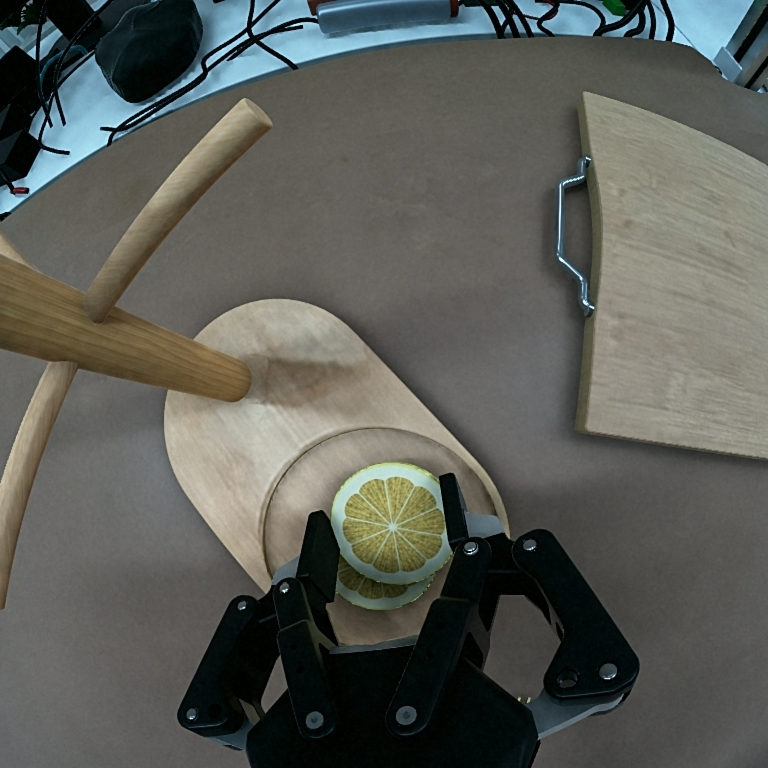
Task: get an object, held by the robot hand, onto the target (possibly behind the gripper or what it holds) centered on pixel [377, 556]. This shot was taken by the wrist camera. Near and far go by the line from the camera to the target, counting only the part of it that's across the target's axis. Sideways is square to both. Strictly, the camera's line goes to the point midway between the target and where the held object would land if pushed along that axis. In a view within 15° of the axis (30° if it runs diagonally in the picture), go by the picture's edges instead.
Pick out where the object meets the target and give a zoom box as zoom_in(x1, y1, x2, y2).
zoom_in(230, 330, 530, 630)
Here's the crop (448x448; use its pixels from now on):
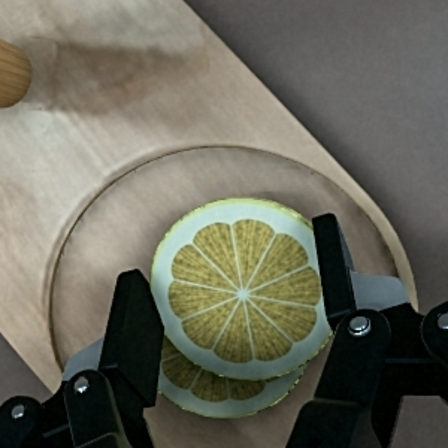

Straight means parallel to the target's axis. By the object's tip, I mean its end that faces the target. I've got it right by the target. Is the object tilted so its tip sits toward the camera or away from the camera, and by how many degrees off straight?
Tip toward the camera, 7°

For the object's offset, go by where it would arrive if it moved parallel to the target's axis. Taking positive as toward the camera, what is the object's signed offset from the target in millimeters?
+19.7 mm

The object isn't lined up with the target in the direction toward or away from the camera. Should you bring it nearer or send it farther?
Farther

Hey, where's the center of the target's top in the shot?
(219, 338)

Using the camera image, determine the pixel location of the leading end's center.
(245, 289)

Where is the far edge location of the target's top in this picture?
(188, 412)

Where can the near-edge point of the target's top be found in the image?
(253, 255)

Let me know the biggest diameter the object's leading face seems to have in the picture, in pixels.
191

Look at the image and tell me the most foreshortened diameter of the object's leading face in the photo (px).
176

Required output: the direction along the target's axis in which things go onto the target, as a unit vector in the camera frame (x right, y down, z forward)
[0.11, 0.13, 0.99]

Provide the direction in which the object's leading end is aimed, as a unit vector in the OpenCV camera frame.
[0.20, 0.02, 0.98]

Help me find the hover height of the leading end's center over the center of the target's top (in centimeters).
0.67

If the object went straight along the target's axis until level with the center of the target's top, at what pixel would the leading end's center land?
(247, 285)
